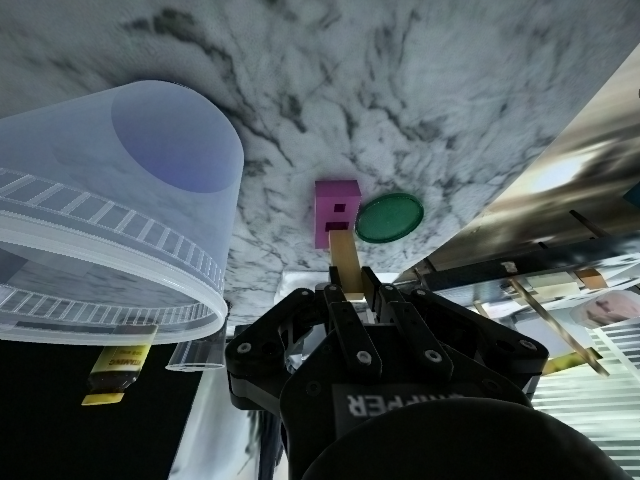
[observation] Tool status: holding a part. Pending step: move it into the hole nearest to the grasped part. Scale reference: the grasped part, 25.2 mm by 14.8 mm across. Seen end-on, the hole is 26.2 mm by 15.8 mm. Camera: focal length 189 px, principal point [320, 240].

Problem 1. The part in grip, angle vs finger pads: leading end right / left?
Left
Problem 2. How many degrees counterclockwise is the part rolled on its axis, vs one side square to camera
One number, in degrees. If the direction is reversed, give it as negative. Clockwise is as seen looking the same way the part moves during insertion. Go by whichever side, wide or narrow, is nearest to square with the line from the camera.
-11
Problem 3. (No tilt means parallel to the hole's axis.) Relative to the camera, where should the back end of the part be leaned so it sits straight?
Away from the camera
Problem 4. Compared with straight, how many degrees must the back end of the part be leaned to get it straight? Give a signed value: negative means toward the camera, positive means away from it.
+3°
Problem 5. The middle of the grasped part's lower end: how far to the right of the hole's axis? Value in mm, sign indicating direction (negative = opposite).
1.9
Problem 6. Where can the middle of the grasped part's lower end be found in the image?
[340, 234]
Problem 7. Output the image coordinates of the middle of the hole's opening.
[336, 226]
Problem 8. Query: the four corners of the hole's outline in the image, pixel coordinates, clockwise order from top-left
[325, 222], [349, 221], [347, 231], [325, 231]
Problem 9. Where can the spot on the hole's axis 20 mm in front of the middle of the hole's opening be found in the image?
[339, 240]
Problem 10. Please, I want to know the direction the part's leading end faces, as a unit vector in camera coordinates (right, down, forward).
[-0.04, -0.75, 0.66]
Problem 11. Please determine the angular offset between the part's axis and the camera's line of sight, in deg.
47
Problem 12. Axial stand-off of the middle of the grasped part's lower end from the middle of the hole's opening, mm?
8.2 mm
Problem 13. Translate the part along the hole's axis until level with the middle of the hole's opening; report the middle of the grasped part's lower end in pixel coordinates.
[339, 228]
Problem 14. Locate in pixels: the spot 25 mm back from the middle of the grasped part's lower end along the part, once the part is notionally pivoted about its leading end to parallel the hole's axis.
[343, 252]
